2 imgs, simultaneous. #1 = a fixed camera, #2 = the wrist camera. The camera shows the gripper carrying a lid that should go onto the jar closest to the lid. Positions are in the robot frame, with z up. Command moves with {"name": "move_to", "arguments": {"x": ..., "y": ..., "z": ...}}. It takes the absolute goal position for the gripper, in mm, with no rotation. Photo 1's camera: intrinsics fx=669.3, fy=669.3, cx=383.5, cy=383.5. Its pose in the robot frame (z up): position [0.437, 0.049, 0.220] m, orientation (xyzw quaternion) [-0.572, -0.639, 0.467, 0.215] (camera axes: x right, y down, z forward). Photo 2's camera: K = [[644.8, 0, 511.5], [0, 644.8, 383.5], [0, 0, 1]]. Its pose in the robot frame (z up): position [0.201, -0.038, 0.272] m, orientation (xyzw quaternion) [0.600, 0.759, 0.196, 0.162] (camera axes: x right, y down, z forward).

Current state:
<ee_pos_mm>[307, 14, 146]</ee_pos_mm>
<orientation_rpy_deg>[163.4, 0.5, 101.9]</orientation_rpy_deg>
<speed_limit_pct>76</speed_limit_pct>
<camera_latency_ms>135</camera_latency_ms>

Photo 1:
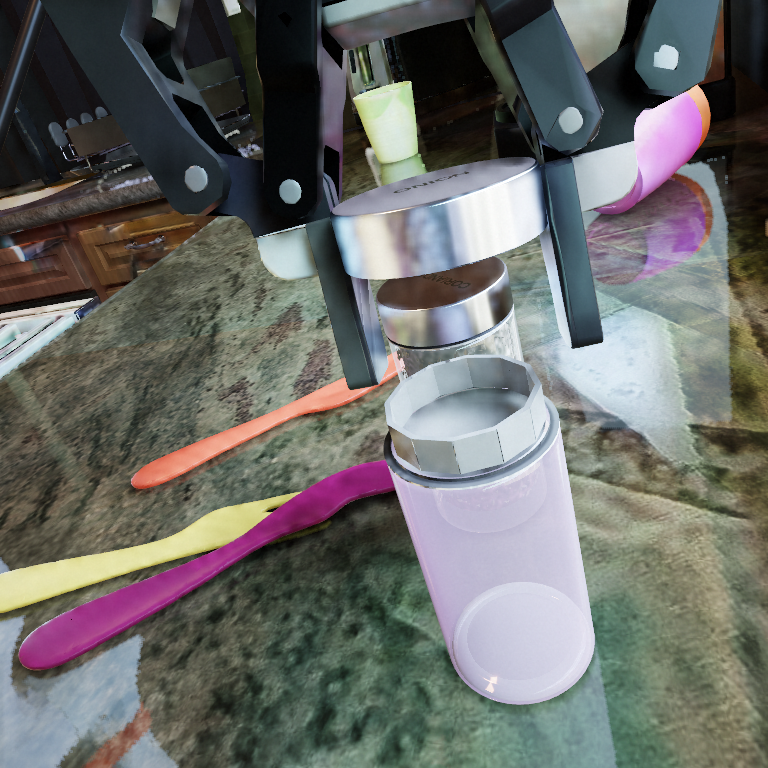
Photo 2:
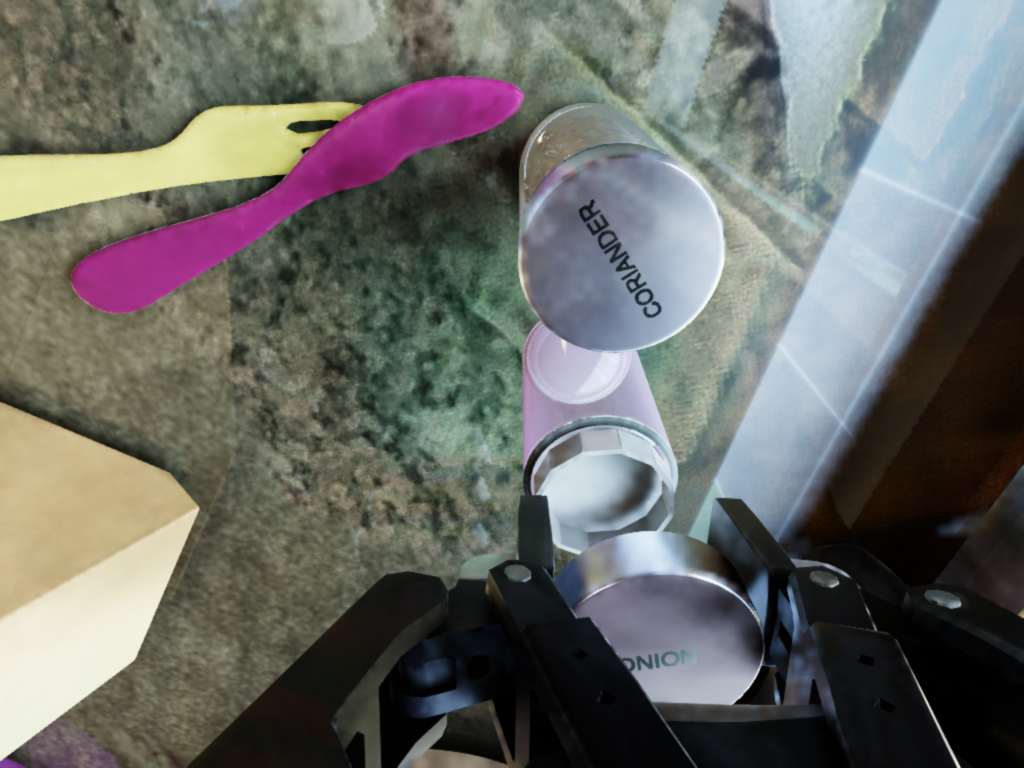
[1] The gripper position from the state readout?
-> [307, 14, 146]
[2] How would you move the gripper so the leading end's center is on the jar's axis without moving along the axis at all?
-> {"name": "move_to", "arguments": {"x": 309, "y": 10, "z": 146}}
